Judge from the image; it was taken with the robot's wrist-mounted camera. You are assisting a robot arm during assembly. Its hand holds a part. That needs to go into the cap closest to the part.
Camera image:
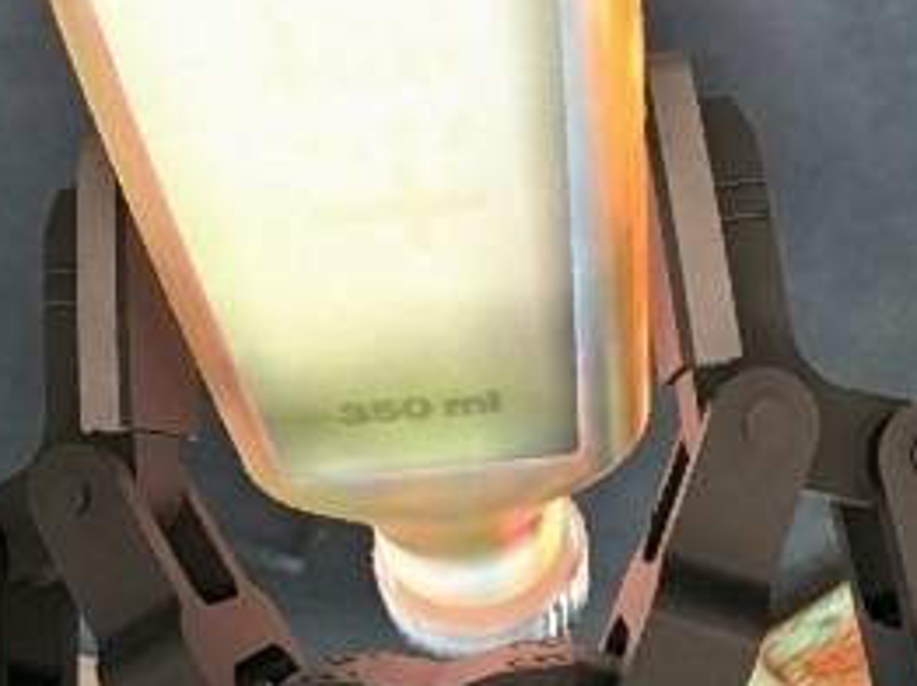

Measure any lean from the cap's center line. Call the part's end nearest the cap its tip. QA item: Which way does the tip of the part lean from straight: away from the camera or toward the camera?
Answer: The tip leans 2.7° away from the camera.

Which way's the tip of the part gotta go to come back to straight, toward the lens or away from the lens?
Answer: Toward
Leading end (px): [473, 530]
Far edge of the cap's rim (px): [462, 470]
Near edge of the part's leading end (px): [489, 605]
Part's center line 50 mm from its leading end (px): [431, 344]
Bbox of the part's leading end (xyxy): [385, 459, 562, 608]
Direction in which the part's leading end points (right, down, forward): [0.13, 0.76, 0.63]
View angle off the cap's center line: 36.0°
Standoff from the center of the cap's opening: 4.3 mm
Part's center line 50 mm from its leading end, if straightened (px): [431, 332]
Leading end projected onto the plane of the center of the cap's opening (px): [475, 543]
